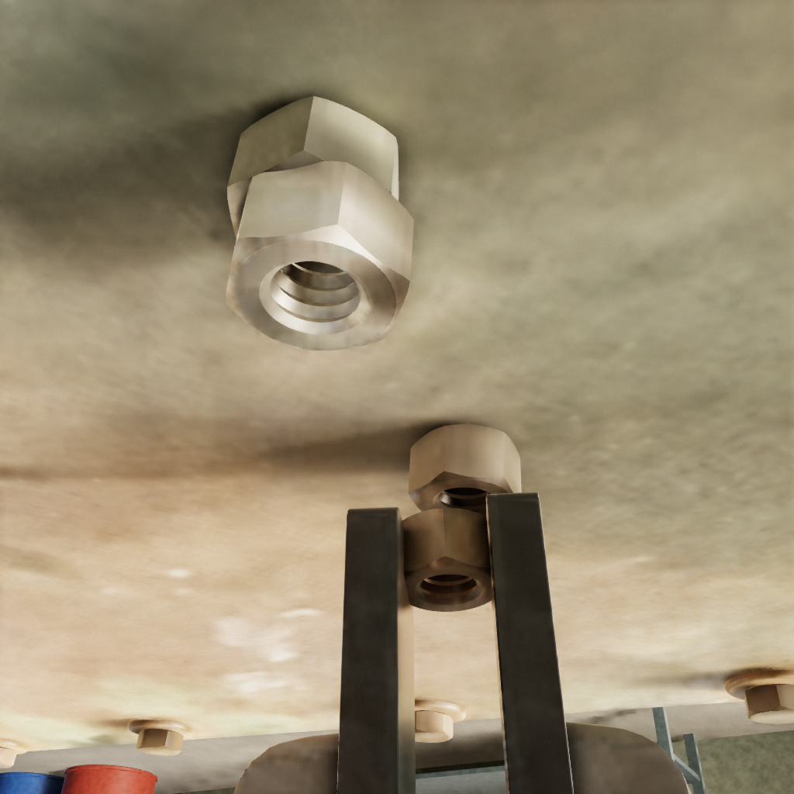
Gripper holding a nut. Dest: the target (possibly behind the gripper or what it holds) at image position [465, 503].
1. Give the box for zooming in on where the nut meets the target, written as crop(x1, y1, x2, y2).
crop(300, 400, 590, 690)
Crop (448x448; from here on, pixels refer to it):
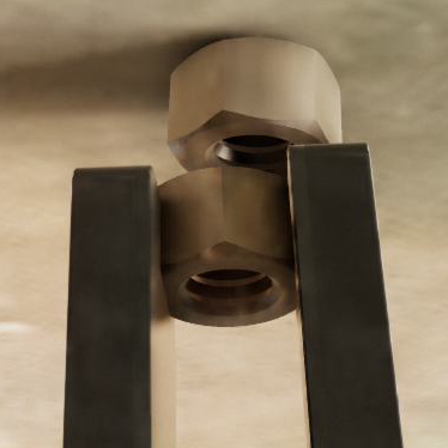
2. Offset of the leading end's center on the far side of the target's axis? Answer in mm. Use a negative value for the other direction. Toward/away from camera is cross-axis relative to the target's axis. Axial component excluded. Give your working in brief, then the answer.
Leading end at [225, 205], target at [254, 159]
Gap along the axis ≈ 3.1 mm
Pushed straight on, it lands at [226, 175]
Its miss has a component of 16.9 px away from the camera
Scale that way ≈ 4.9 px/mm
Offset = 16.9 / 4.9 = 3.4 mm
Answer: 3.4
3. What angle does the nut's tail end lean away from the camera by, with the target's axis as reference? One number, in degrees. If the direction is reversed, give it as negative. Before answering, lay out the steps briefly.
Leading end at [225, 205]
10 mm back along its center line: [229, 306]
If it were straight, that would be at [223, 310]
The difference has a component of 3.6 px toward the camera
At about 4.1 px/mm, that's 3.6 / 4.1 = 0.9 mm
Its tail end leans asin(0.9 / 10) = 5° that way, so its leading end points away from the camera
Answer: -5
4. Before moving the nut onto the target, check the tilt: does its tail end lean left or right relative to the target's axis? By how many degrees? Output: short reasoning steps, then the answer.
Leading end at [225, 205]
10 mm back along its center line: [229, 306]
If it were straight, that would be at [223, 310]
The difference has a component of 6.9 px right
At about 11.45 px/mm, that's 6.9 / 11.45 = 0.6 mm
Its tail end leans asin(0.6 / 10) = 3° that way, so its leading end points left
Answer: 3° right
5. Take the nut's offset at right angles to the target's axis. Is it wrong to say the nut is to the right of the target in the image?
Yes
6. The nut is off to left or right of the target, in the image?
Left
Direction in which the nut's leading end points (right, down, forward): [0.00, -0.77, 0.64]
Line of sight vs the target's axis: 63°
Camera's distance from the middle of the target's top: 11.4 cm
